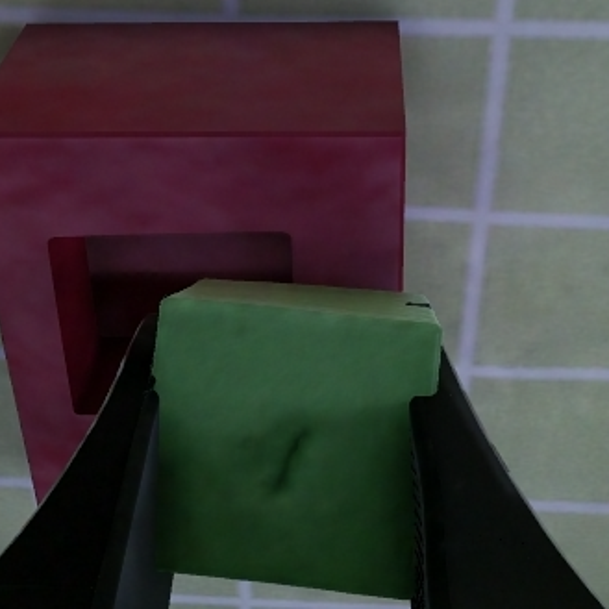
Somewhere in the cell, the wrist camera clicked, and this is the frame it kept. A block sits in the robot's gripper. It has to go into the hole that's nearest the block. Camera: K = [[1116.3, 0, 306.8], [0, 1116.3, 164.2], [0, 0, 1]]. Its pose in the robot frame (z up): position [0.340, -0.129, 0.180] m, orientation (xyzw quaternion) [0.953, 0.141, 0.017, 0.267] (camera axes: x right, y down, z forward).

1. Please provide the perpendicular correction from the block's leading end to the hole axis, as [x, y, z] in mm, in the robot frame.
[-20.6, -4.1, 0.0]
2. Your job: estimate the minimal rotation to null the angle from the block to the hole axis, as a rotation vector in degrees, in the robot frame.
[32, 10, 0]
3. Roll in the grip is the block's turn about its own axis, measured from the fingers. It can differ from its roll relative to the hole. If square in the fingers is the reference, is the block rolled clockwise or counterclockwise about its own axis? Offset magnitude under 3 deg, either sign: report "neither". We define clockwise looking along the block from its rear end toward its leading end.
clockwise
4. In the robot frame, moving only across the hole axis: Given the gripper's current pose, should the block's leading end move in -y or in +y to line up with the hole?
-y
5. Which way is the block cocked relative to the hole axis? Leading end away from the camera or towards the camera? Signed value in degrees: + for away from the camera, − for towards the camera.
34
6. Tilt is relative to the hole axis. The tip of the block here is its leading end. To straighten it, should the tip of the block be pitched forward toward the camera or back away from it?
The tip should be pitched forward toward the camera.
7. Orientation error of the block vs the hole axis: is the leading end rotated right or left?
right
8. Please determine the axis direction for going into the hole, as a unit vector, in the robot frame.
[0.00, 0.00, -1.00]
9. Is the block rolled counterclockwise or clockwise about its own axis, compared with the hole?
clockwise
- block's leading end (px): (301, 397)
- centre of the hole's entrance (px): (176, 328)
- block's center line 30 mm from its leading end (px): (290, 435)
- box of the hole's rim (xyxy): [41, 231, 298, 417]
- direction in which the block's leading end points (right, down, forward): [0.04, 0.05, 1.00]
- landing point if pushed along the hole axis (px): (305, 340)
